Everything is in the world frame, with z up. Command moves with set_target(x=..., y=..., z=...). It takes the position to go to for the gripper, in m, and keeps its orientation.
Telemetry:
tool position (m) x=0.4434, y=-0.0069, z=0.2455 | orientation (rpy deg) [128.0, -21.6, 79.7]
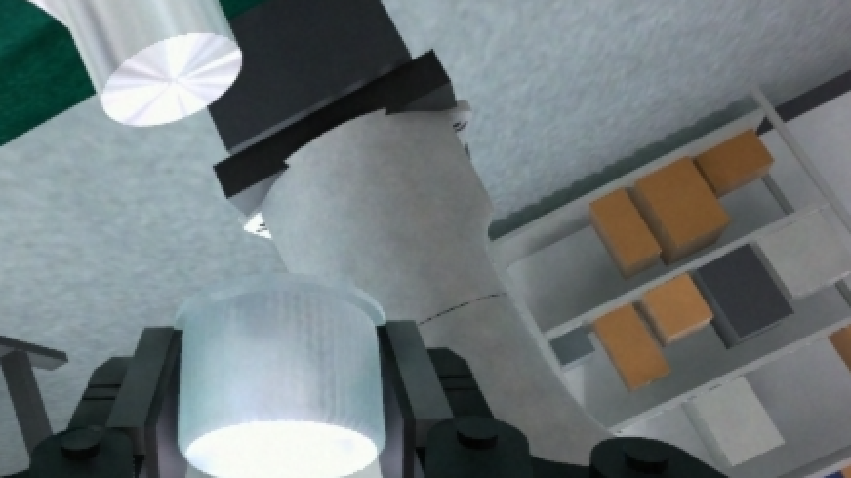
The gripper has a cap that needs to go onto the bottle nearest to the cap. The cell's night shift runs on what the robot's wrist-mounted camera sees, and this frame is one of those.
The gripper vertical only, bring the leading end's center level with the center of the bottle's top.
set_target(x=0.4434, y=-0.0069, z=0.1998)
